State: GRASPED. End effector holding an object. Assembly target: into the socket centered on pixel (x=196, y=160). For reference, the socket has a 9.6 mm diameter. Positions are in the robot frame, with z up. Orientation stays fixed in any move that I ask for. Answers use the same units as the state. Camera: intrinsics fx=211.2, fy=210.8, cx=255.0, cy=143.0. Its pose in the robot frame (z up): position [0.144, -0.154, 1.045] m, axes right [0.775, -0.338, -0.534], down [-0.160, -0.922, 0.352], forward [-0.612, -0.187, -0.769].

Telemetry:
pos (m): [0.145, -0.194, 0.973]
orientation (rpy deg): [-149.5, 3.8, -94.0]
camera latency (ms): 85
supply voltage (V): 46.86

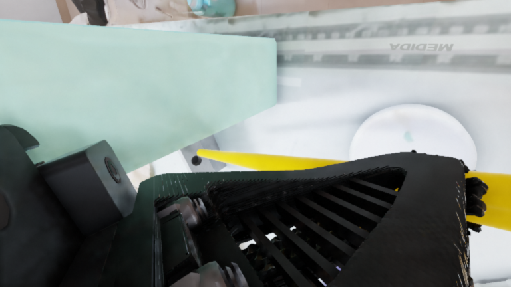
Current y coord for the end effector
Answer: -0.194 m

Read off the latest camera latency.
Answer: 85 ms

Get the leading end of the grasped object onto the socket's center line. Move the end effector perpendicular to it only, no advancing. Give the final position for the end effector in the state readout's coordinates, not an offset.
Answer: [0.143, -0.202, 0.976]
